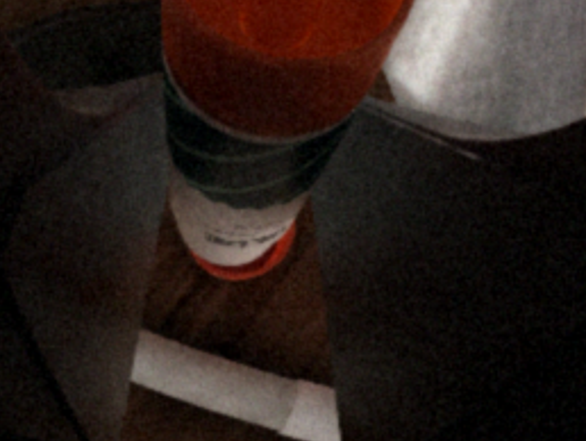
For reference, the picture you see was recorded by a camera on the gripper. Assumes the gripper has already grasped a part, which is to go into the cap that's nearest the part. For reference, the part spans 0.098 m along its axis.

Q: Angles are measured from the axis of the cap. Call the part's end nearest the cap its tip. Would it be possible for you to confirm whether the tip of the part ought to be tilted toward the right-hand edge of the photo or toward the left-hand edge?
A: It ought to be tilted toward the right-hand edge.
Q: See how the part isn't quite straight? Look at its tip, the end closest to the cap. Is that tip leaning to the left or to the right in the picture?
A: Left
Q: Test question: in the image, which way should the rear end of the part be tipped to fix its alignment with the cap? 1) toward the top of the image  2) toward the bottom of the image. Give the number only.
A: 2
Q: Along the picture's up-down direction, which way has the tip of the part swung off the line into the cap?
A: Downward
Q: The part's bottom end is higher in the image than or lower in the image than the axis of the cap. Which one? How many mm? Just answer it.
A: Higher, 1.0 mm
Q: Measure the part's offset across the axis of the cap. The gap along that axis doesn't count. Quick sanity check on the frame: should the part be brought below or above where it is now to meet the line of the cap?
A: Below
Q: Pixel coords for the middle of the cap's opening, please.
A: (239,222)
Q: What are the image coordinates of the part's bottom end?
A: (228,216)
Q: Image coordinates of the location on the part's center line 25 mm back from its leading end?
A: (236,183)
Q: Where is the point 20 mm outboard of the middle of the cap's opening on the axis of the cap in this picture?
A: (244,211)
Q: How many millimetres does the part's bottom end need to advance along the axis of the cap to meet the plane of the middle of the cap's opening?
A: Unclear when looking along the axis: probably 0 to 7 mm. A look from the side would settle it.
